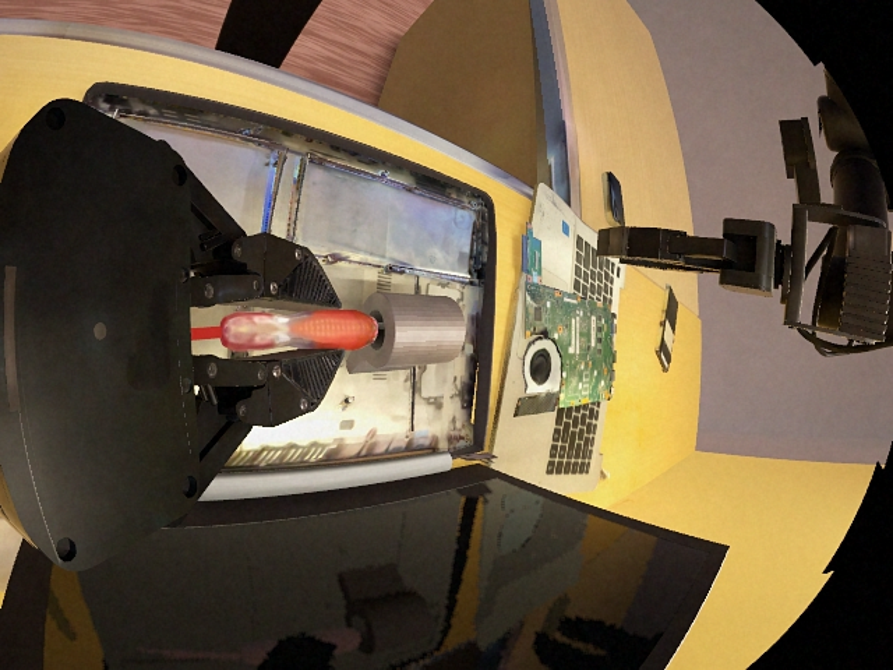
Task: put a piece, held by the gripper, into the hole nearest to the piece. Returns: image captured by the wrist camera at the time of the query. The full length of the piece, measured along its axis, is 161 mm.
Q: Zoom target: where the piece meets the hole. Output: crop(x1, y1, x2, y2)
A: crop(250, 260, 440, 450)
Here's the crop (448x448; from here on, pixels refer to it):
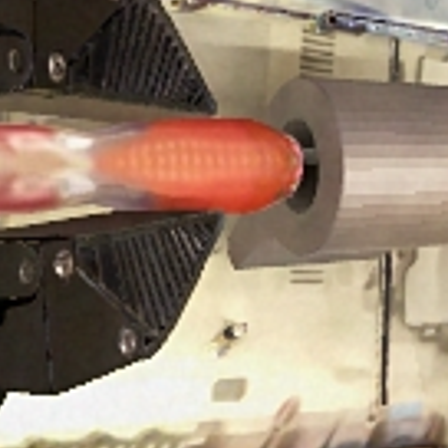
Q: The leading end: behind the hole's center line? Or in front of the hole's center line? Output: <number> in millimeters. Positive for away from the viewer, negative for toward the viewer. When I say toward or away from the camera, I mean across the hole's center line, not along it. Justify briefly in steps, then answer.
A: Leading end at [292, 163], hole at [296, 166]
Gap along the axis ≈ 5.5 mm
Pushed straight in, it lands at [311, 163]
Its miss has a component of 15.3 px toward the viewer
Scale that way ≈ 1.92 px/mm
Offset = 15.3 / 1.92 = 8.0 mm
Final answer: -8.0
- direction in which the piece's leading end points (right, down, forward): [0.77, -0.03, 0.64]
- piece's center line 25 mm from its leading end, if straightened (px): [201, 164]
